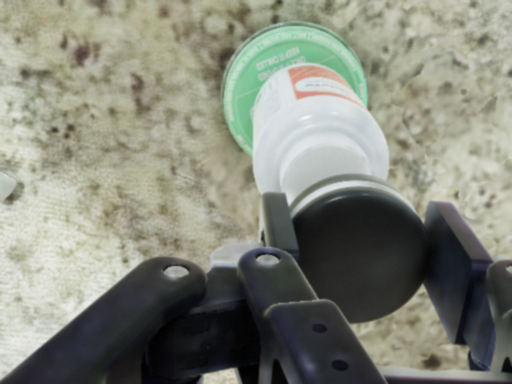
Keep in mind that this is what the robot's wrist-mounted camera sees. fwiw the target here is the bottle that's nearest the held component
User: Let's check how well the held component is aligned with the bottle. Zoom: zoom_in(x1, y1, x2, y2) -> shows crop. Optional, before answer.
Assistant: zoom_in(200, 130, 430, 360)
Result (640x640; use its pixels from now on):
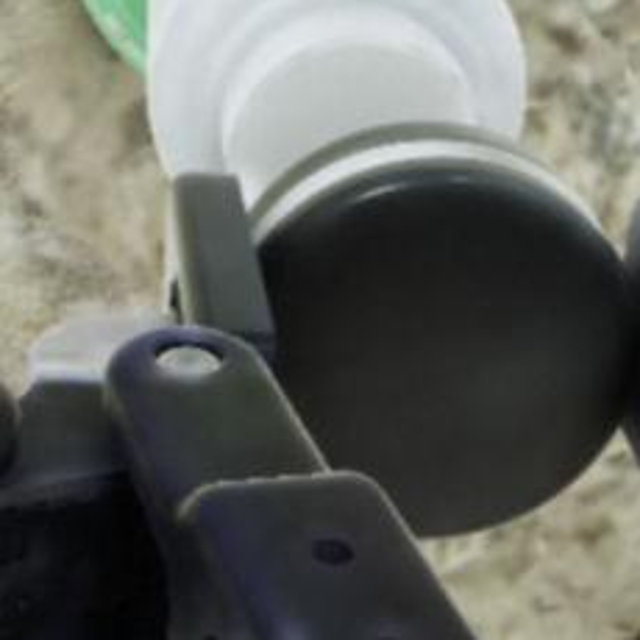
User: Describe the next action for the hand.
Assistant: Move the held component 3.0 mm towards the camera. Then slide it straight on.
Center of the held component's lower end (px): [412, 300]
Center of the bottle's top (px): [358, 162]
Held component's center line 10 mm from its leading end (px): [427, 347]
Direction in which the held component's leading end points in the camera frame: [-0.01, -0.38, 0.92]
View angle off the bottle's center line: 22°
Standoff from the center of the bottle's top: 32.9 mm
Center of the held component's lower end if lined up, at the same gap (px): [396, 277]
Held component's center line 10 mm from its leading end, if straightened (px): [427, 345]
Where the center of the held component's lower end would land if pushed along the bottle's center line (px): [371, 182]
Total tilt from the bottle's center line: 1°
